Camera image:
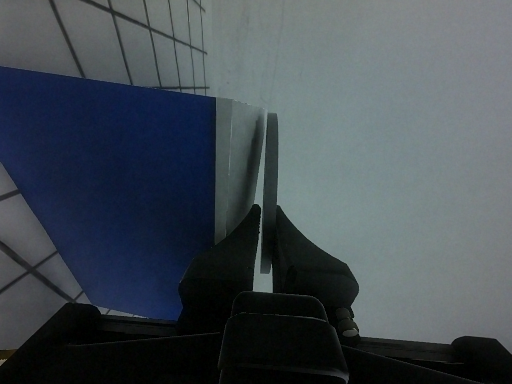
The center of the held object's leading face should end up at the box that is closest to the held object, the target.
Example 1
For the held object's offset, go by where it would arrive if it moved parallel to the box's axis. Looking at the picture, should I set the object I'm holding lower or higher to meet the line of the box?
lower

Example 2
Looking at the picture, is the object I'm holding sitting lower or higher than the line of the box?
higher

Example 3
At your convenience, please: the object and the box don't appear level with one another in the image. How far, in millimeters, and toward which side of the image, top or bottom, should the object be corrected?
Toward the bottom, 7.9 mm

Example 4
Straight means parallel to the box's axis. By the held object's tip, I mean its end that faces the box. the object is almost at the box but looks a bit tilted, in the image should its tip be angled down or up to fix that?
its tip should be angled up.
